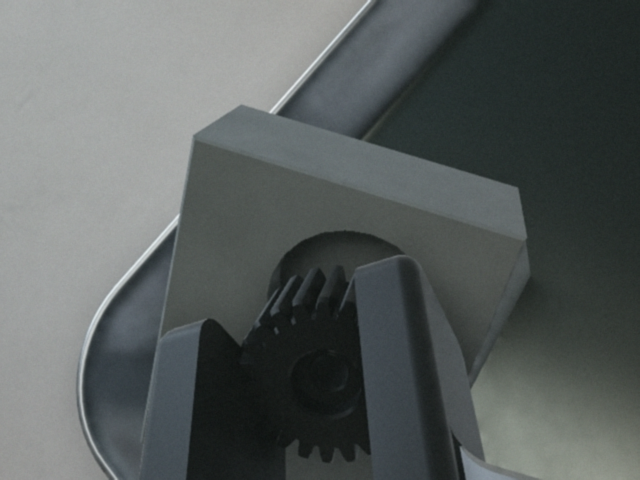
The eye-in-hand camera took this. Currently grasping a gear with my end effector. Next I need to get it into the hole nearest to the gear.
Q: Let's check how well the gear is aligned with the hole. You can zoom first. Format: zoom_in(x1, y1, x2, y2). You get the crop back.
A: zoom_in(220, 170, 510, 460)
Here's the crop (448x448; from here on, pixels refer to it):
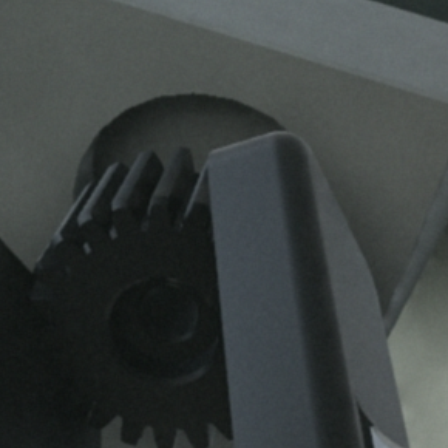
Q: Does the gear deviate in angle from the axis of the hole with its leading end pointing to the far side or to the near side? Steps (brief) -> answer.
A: If it were straight, the gear would be seen about 32° from end-on
It's seen about 27° from end-on
Its tail end leans 32 - 27 = 5° to the near side, so its leading end points to the far side
So: Far side
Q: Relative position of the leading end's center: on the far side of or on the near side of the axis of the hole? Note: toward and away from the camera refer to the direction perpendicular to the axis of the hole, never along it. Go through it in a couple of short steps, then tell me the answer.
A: Leading end at (185, 265), hole at (199, 215)
Gap along the axis ≈ 6.1 mm
Pushed straight in, it lands at (197, 231)
Its miss has a component of 15.3 px to the far side
Scale that way ≈ 9.59 px/mm
Offset = 15.3 / 9.59 = 1.6 mm
So: Far side
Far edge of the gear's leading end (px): (148, 368)
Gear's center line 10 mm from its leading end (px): (166, 320)
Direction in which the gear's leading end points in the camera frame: [0.18, -0.29, 0.94]
